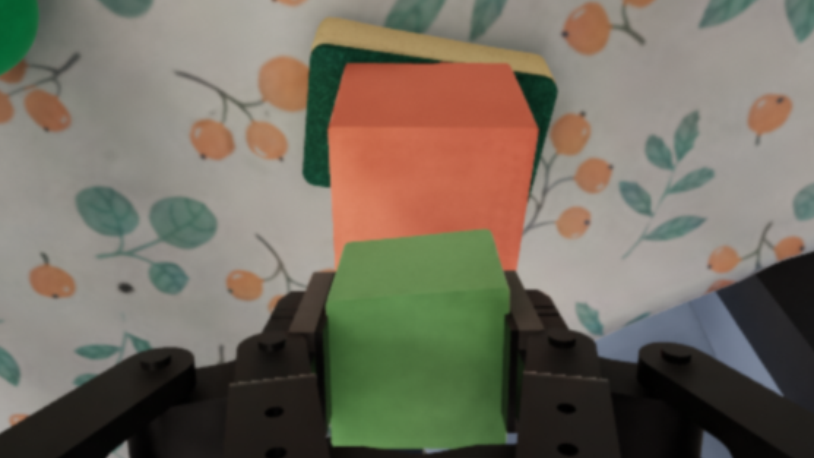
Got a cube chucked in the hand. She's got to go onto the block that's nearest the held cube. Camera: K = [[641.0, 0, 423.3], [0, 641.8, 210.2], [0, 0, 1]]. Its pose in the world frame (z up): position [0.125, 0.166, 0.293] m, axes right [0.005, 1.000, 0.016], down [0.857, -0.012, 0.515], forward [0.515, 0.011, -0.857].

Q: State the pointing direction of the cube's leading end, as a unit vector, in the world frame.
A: [0.28, -0.01, -0.96]

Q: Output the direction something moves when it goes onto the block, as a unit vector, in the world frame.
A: [0.00, 0.00, -1.00]

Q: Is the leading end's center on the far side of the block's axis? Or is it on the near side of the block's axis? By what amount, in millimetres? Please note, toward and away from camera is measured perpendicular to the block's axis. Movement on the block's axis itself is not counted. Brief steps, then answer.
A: Leading end at (417, 297), block at (429, 219)
Gap along the axis ≈ 61.4 mm
Pushed straight on, it lands at (416, 184)
Its miss has a component of 34.7 px to the near side
Scale that way ≈ 2.47 px/mm
Offset = 34.7 / 2.47 = 14.0 mm
=> Near side, 14.0 mm

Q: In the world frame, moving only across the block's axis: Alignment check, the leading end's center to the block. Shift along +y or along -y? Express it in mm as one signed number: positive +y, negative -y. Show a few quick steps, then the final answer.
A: Move right ≈ 4.4 mm, along [-0.02, 1.00, 0.00]
Move to the far side ≈ 14.0 mm, along [1.00, 0.02, 0.00]
y: 4.4 × 1.0 + 14.0 × 0.02 = 4.7 mm
=> 4.7

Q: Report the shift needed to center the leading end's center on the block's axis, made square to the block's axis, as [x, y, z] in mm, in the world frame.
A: [13.9, 4.7, 0.0]

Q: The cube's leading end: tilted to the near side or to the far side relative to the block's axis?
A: Far side

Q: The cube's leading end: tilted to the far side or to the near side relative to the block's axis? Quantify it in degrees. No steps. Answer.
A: Far side, 16°

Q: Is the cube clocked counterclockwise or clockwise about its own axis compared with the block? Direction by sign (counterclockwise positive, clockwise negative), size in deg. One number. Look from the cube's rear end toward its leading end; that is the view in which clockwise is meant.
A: 1

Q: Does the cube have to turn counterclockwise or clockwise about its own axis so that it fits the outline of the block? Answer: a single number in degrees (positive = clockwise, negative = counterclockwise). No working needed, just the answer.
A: 1

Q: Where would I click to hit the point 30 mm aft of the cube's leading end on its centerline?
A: (420, 351)

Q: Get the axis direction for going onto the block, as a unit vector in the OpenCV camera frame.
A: [-0.02, -0.52, 0.86]

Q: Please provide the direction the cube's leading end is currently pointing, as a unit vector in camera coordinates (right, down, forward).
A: [-0.03, -0.26, 0.97]

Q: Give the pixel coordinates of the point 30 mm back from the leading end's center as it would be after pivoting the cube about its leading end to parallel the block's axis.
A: (418, 383)

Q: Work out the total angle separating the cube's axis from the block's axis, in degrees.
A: 16°
